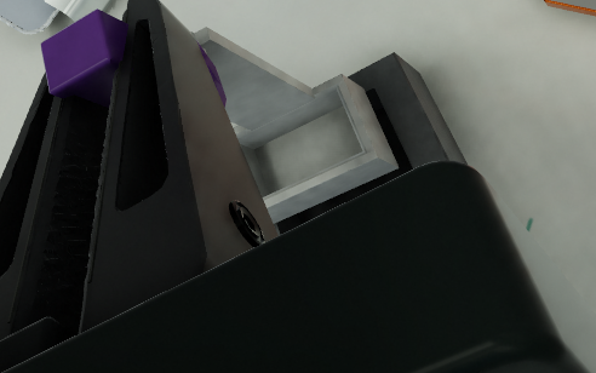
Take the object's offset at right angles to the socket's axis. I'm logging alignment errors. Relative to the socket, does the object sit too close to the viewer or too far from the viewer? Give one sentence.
It sits too far from the viewer.
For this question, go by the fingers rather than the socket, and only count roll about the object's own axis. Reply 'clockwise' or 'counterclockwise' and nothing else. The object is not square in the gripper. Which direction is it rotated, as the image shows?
clockwise
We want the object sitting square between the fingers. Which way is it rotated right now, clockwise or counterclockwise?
Right now it's rotated clockwise, by 2.4°.
